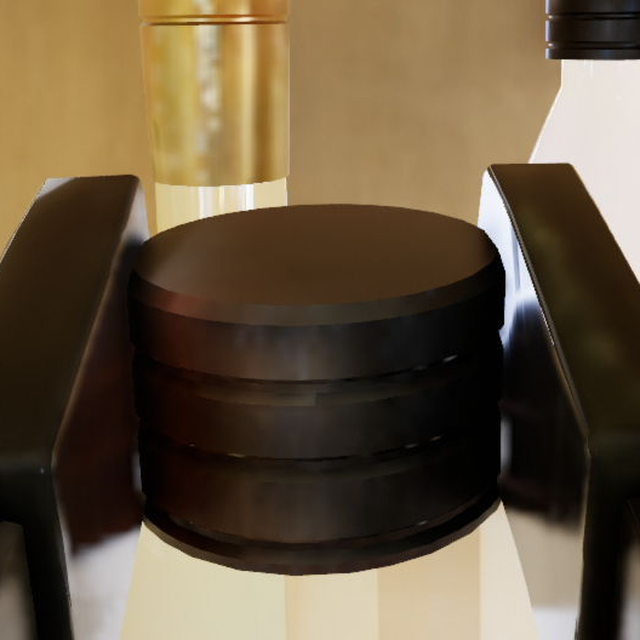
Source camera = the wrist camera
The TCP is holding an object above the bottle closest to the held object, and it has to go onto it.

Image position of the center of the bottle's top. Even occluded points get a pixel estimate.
(437,533)

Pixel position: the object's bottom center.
(323,472)

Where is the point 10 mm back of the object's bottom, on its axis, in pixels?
(319,355)

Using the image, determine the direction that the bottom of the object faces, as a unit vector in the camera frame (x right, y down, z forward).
[0.01, 0.98, 0.21]

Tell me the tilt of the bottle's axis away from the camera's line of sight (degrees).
64

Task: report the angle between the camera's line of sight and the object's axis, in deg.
63

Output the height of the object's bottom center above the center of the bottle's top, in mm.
5

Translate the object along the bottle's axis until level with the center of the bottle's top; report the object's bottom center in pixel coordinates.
(324,536)

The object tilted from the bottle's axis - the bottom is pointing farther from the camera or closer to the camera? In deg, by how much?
4° farther

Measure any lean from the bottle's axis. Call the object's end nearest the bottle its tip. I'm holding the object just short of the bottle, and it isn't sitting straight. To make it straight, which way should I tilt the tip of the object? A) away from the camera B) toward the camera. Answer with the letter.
B
